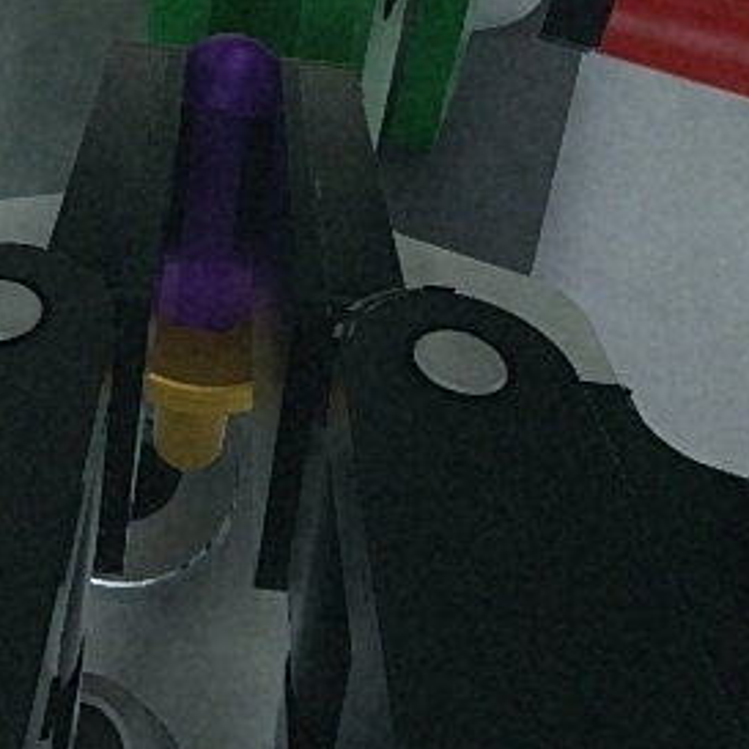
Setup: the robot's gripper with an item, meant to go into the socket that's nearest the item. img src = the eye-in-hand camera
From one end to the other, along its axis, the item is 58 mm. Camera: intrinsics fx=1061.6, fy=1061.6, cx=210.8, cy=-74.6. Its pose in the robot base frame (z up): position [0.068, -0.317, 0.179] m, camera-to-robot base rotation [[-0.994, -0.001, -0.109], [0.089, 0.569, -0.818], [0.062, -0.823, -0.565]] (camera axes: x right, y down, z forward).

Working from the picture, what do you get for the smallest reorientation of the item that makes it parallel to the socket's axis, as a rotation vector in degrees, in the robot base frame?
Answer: [-4, 2, 0]
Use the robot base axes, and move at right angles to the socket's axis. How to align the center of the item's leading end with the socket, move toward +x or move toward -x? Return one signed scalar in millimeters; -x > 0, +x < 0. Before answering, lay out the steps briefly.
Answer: Move to the right ≈ -6.6 mm, along [-0.99, 0.11, 0.00]
Move further from the camera ≈ 0.3 mm, along [-0.11, -0.99, 0.00]
x: -6.6 × -0.99 + 0.3 × -0.11 = 6.5 mm
Final answer: -6.5
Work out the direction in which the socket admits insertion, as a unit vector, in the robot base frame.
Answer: [0.00, 0.00, -1.00]
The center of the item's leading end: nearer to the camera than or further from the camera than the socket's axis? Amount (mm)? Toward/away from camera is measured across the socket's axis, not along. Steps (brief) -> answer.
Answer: Leading end at (186, 452), socket at (128, 466)
Gap along the axis ≈ 4.3 mm
Pushed straight in, it lands at (184, 471)
Its miss has a component of 2.9 px nearer to the camera
Scale that way ≈ 8.45 px/mm
Offset = 2.9 / 8.45 = 0.3 mm
Final answer: Nearer, 0.3 mm
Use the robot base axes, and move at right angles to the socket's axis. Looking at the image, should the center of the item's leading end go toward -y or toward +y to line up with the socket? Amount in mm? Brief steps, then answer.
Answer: Move to the right ≈ -6.6 mm, along [-0.99, 0.11, 0.00]
Move further from the camera ≈ 0.3 mm, along [-0.11, -0.99, 0.00]
y: -6.6 × 0.11 + 0.3 × -0.99 = -1.0 mm
Final answer: -y, 1.0 mm
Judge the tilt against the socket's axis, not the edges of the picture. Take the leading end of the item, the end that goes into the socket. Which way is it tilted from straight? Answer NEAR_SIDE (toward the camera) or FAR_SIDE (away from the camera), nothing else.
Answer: NEAR_SIDE
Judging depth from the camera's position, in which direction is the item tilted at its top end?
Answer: Away from the camera's position
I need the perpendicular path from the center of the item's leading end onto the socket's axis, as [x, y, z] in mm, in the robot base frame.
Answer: [6.5, -1.0, 0.0]
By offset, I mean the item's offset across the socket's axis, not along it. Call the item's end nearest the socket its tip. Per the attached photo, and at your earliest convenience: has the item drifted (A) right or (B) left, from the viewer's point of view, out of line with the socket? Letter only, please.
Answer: A
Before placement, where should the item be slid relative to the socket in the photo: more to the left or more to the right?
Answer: It should be slid more to the left.
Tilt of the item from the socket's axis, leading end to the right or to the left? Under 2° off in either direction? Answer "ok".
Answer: ok
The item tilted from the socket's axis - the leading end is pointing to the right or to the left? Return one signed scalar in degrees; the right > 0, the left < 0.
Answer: -1
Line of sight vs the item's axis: 33°
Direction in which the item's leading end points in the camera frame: [-0.08, 0.86, 0.51]
